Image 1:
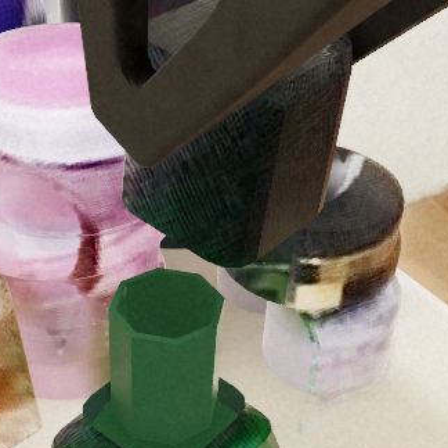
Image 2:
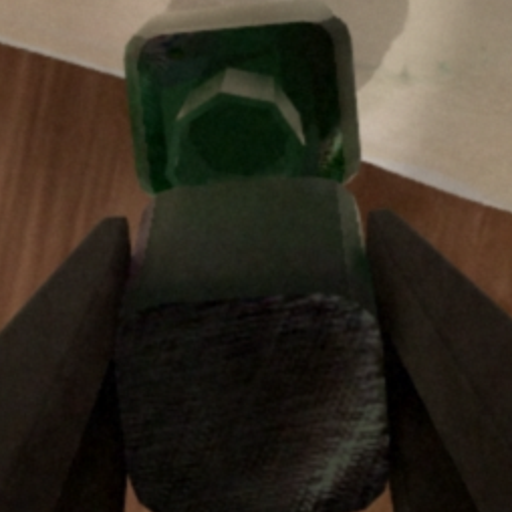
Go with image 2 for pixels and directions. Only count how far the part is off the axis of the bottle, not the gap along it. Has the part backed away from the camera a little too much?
Yes

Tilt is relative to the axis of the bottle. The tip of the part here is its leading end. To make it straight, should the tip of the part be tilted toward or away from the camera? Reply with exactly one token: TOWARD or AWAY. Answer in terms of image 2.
AWAY

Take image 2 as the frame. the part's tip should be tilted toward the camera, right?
no

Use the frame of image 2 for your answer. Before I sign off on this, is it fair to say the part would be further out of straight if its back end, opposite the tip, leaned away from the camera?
Yes

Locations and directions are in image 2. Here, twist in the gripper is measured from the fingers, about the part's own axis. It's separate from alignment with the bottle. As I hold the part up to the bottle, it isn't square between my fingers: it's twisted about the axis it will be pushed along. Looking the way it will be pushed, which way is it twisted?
Counterclockwise

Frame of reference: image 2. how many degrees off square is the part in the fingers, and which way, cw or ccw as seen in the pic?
3° ccw

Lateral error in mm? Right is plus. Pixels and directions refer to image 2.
4 mm

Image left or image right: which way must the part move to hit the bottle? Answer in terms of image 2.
Image left
